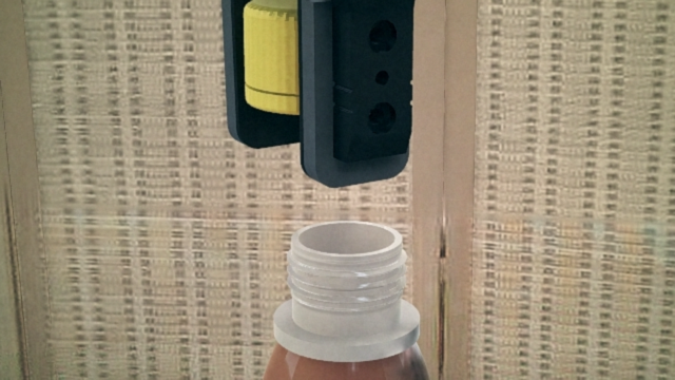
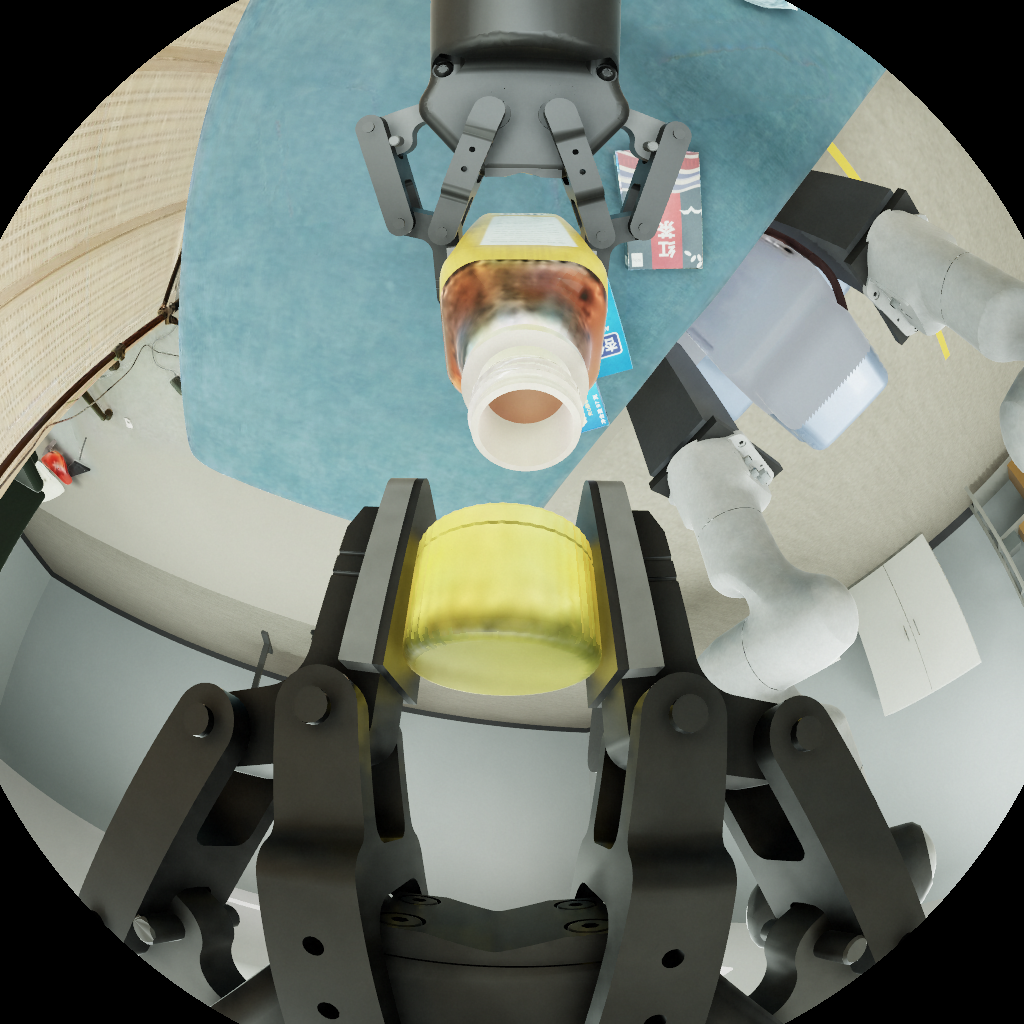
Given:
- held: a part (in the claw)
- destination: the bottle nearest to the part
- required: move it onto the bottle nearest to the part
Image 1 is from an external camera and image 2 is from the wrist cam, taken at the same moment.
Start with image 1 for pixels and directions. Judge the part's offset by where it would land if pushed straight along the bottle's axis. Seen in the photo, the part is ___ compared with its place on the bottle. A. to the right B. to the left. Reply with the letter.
B
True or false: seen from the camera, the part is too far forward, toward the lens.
False
